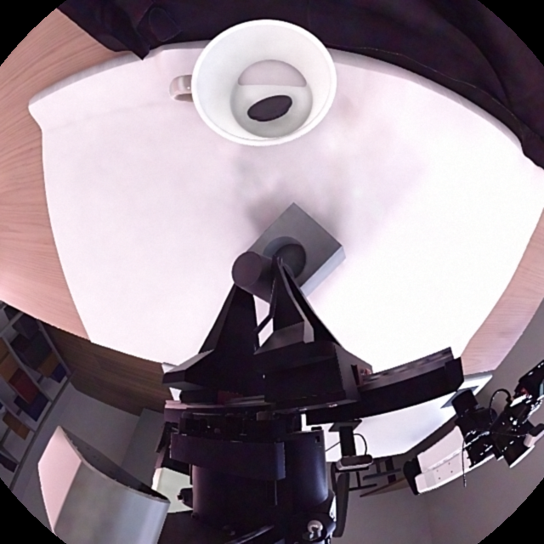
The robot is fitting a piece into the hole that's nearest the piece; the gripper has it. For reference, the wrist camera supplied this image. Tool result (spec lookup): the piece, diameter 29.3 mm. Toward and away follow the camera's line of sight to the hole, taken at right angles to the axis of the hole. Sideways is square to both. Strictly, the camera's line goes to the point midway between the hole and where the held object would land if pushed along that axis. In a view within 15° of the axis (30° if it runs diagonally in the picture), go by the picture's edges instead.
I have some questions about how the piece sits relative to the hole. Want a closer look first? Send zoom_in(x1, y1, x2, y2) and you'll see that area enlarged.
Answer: zoom_in(220, 210, 380, 370)
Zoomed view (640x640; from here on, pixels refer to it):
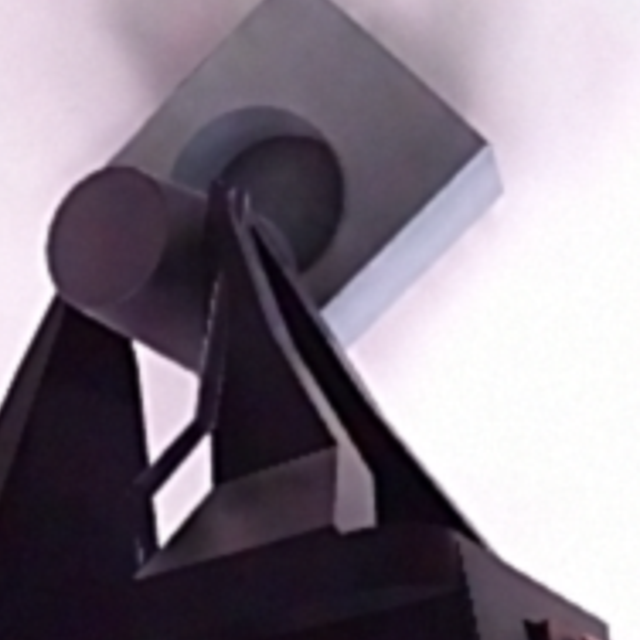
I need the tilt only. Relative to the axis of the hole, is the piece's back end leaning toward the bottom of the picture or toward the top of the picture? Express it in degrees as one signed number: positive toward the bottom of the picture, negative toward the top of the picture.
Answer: -3
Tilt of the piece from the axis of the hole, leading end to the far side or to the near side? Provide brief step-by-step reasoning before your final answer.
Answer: If it were straight, the piece would be seen about 21° from end-on
It's seen about 32° from end-on
Its back end leans 32 - 21 = 11° to the far side, so its leading end points to the near side
Final answer: Near side
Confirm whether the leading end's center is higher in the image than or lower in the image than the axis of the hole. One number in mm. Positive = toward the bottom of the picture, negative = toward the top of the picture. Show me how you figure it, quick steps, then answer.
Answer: Leading end at (220, 291), hole at (252, 197)
Gap along the axis ≈ 5.7 mm
Pushed straight in, it lands at (231, 294)
Its miss has a component of 97.9 px toward the bottom of the picture
Scale that way ≈ 5.63 px/mm
Offset = 97.9 / 5.63 = 17.4 mm
Final answer: 17.4
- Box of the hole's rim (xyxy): [165, 106, 344, 291]
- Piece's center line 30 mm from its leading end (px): (121, 244)
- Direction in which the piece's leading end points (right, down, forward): [0.49, 0.26, 0.83]
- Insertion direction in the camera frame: [0.36, 0.14, 0.92]
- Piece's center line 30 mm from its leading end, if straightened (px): (147, 271)
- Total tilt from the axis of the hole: 12 deg
